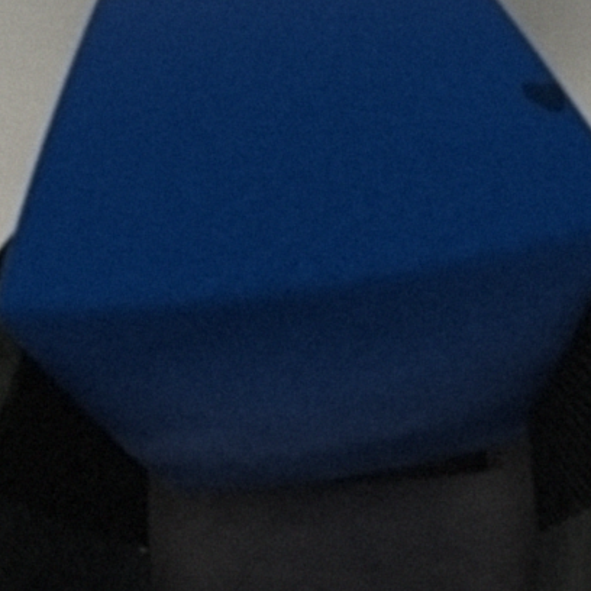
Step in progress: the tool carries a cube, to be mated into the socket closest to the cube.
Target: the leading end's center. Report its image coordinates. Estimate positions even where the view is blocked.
[329, 328]

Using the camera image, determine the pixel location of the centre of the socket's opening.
[346, 354]

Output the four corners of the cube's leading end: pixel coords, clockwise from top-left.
[180, 228], [441, 190], [529, 437], [175, 493]

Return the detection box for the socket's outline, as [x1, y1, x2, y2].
[191, 247, 505, 475]

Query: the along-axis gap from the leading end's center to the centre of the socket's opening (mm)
16 mm

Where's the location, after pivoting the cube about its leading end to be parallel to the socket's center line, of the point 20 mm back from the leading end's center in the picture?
[317, 240]

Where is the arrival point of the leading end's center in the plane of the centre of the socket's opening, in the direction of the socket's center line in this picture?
[336, 379]

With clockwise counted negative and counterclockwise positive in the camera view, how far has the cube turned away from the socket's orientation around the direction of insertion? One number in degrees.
+8.4°

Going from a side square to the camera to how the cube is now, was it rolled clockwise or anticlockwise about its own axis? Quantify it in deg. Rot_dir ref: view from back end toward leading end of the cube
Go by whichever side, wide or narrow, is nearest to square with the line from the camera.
anticlockwise, 0.4°

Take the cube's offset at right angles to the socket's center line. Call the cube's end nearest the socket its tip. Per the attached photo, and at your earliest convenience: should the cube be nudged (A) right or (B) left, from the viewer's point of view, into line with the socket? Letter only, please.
A

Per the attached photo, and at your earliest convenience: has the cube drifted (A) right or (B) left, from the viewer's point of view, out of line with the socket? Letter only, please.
B

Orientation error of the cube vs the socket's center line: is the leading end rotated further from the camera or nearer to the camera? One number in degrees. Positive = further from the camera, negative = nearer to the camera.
6.4

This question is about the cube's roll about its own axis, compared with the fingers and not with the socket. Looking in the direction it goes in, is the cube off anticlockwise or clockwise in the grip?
anticlockwise

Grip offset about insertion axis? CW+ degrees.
-6.0°

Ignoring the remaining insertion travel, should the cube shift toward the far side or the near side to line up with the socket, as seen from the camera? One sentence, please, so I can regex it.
It should shift toward the far side.

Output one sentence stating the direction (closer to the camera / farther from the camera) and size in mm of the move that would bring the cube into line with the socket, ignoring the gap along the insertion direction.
Move it 5 mm farther from the camera.
